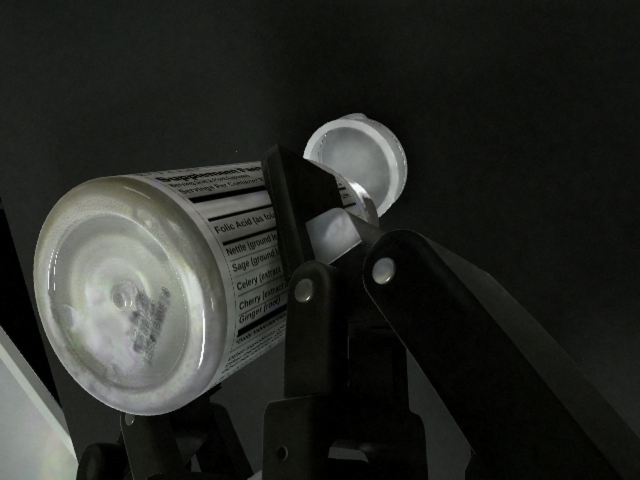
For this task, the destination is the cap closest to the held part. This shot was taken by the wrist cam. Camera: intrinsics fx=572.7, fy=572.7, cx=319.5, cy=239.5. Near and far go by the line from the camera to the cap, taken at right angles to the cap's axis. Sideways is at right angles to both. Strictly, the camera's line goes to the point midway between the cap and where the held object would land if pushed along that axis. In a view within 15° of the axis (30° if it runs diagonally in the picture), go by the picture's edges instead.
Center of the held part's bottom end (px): (333, 224)
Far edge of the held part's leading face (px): (295, 243)
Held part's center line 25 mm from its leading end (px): (300, 235)
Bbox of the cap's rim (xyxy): [308, 127, 390, 217]
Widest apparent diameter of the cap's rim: 93 px
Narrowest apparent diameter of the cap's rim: 79 px
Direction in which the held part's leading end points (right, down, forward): [0.44, -0.17, 0.88]
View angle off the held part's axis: 26.5°
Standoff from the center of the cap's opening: 20 mm
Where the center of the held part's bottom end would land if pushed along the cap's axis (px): (358, 208)
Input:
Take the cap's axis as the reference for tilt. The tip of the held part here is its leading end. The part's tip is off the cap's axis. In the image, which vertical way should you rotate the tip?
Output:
Up
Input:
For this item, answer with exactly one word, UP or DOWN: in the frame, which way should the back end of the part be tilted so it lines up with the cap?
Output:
DOWN
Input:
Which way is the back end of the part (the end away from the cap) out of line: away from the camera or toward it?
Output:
Toward it
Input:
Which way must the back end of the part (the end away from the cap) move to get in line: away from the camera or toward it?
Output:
Away from the camera
